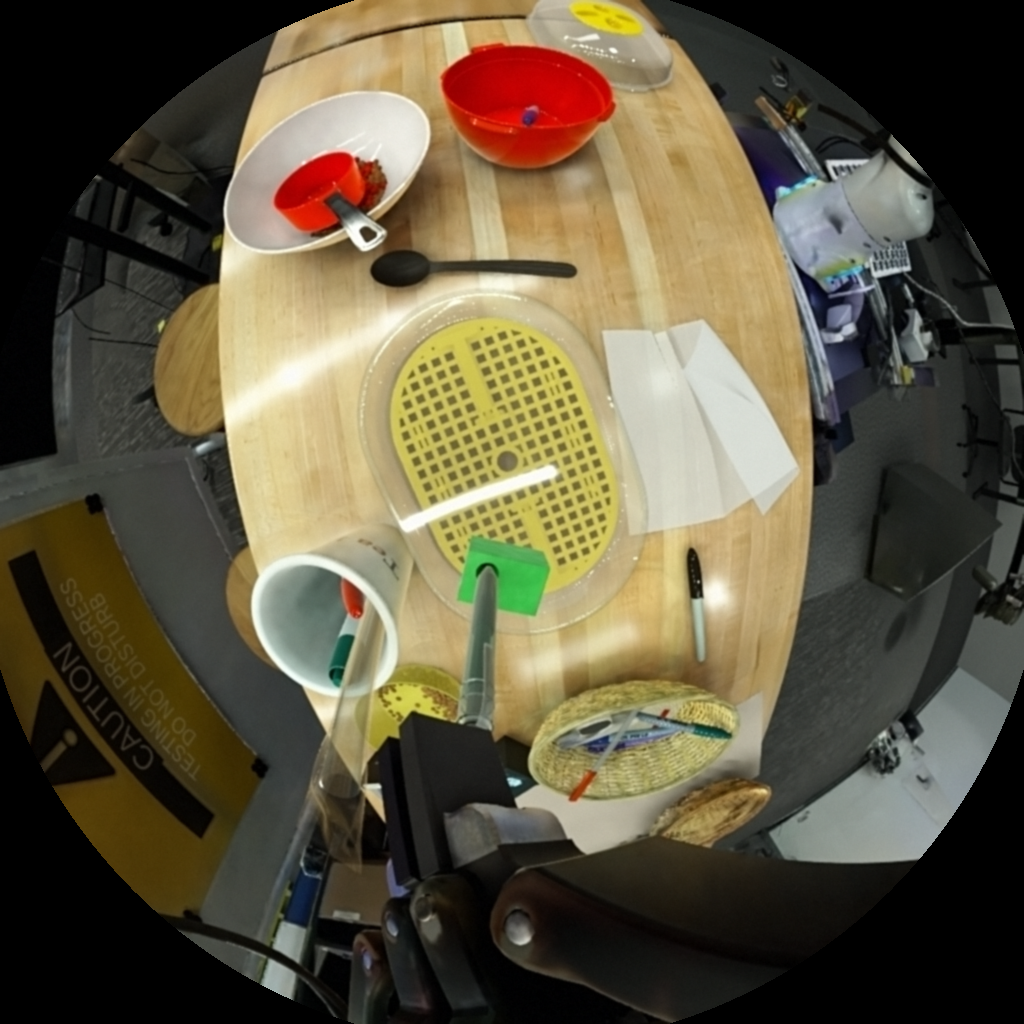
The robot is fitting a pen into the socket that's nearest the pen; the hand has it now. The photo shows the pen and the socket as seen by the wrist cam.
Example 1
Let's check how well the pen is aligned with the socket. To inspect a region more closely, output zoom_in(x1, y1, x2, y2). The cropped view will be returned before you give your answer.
zoom_in(430, 520, 530, 620)
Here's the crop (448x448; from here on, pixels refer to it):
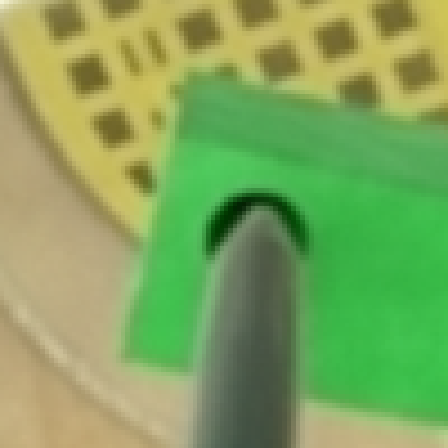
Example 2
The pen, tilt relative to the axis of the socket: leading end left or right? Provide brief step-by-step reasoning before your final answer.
Leading end at x=263, y=214
50 mm back along its center line: x=246, y=401
If it were straight, that would be at x=262, y=400
The difference has a component of 16.0 px left
At about 10.24 px/mm, that's 16.0 / 10.24 = 1.6 mm
Its tail end leans asin(1.6 / 50) = 2° that way, so its leading end points right
Answer: right
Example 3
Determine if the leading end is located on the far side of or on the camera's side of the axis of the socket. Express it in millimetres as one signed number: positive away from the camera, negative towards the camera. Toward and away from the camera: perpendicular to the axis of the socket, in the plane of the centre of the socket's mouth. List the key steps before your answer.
Leading end at x=263, y=214, socket at x=257, y=240
Gap along the axis ≈ 2.4 mm
Pushed straight in, it lands at x=263, y=208
Its miss has a component of 32.5 px towards the camera
Scale that way ≈ 7.25 px/mm
Offset = 32.5 / 7.25 = 4.5 mm
Answer: -4.5
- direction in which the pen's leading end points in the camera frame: [-0.03, -0.22, 0.97]
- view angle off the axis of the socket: 22 degrees
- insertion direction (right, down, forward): [-0.06, -0.22, 0.97]
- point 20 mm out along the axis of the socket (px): x=256, y=305
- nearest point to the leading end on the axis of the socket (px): x=256, y=247
